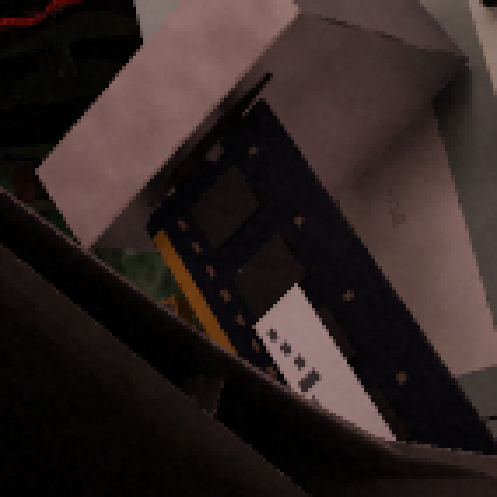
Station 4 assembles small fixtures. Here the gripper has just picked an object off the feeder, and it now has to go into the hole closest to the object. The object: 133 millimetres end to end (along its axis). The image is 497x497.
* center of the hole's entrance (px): (209, 141)
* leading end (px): (202, 162)
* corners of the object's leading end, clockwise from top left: (259, 98), (264, 99), (148, 224), (142, 223)
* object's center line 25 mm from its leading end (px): (278, 283)
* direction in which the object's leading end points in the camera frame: [-0.50, -0.68, 0.53]
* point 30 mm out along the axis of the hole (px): (312, 285)
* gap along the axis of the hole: 1.4 mm
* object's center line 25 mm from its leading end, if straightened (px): (287, 281)
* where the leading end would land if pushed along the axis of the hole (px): (198, 156)
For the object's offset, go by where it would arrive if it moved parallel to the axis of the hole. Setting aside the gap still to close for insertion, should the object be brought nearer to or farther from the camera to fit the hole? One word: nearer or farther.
nearer
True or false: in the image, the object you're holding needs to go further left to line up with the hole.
False
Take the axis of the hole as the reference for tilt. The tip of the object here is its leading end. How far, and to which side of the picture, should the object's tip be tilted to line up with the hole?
3° to the left
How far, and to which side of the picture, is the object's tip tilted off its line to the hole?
3° to the right
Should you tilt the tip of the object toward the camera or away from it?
toward
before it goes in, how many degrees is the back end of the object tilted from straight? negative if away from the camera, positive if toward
+3°
